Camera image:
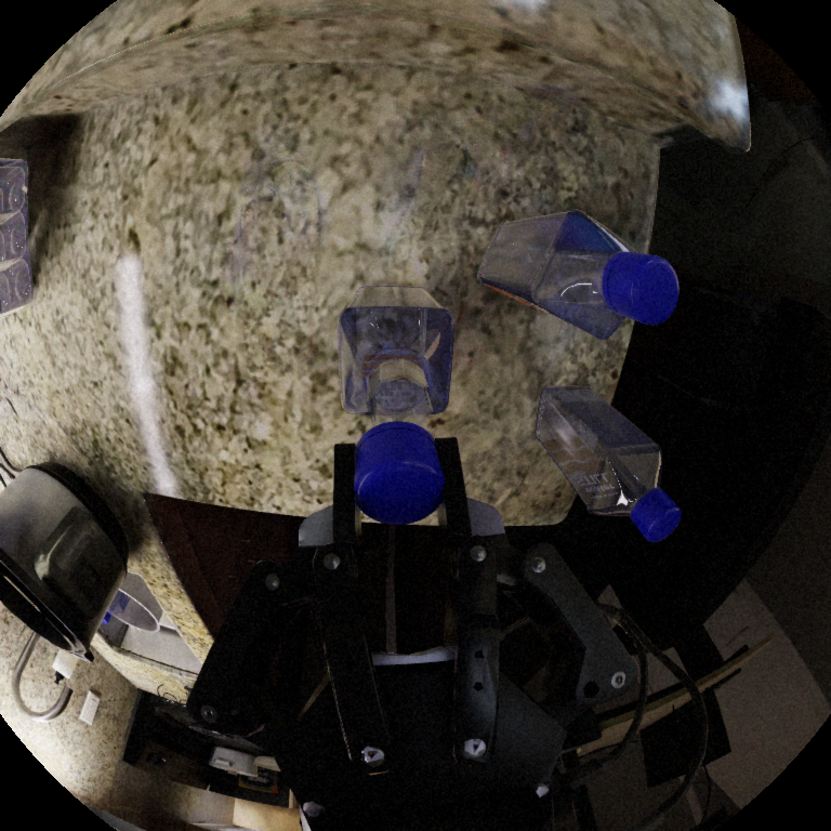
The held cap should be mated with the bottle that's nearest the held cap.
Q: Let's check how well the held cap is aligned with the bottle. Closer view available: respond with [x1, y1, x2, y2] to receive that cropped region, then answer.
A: [290, 340, 490, 540]
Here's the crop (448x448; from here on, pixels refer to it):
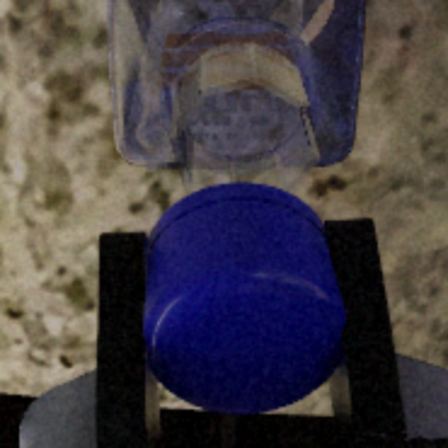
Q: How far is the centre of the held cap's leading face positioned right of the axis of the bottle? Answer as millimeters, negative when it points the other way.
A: -2.7
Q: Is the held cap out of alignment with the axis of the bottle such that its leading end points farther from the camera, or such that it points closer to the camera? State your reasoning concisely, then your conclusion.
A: If it were straight, the held cap would be seen about 33° from end-on
It's seen about 39° from end-on
Its rear end leans 39 - 33 = 6° farther from the camera, so its leading end points closer to the camera
Answer: Closer
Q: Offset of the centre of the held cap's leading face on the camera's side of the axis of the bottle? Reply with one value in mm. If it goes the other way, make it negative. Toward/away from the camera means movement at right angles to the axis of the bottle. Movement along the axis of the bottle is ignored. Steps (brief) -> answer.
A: Leading end at (238, 260), bottle at (245, 148)
Gap along the axis ≈ 10.4 mm
Pushed straight on, it lands at (236, 229)
Its miss has a component of 80.3 px farther from the camera
Scale that way ≈ 5.06 px/mm
Offset = 80.3 / 5.06 = 15.9 mm
Answer: -15.9
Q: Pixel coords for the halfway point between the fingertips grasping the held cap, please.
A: (237, 249)
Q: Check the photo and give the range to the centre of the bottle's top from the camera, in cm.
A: 13.5 cm
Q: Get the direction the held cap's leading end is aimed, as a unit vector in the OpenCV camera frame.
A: [-0.10, -0.53, 0.84]
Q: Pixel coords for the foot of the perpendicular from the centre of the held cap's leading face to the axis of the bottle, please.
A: (248, 175)
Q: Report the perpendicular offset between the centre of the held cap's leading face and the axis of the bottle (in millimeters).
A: 16.1 mm
